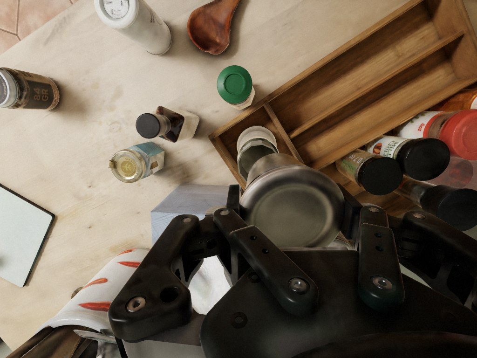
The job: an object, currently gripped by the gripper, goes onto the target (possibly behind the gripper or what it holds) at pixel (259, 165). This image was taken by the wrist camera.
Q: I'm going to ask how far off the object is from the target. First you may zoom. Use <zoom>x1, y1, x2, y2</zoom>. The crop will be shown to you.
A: <zoom>190, 120, 330, 260</zoom>
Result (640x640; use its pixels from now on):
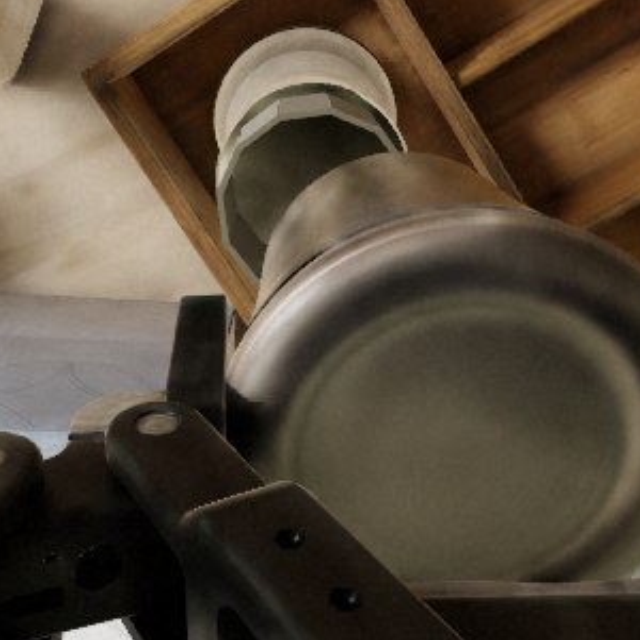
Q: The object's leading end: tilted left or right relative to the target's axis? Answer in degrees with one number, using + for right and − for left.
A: -3
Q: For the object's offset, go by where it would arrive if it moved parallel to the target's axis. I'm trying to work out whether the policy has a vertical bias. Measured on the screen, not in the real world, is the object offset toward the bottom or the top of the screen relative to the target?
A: Bottom
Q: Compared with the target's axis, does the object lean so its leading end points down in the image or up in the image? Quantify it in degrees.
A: Up, 7 degrees
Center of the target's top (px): [315, 208]
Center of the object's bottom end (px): [395, 277]
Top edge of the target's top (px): [318, 108]
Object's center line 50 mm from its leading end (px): [449, 413]
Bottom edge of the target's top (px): [313, 303]
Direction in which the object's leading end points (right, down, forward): [0.00, -0.37, 0.93]
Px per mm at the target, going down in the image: 4.6
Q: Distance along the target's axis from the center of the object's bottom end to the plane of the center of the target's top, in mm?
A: Unclear from nearly end-on: about 24 to 48 mm. A side view would help.
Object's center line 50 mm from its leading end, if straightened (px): [430, 371]
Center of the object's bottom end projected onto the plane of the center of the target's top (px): [379, 235]
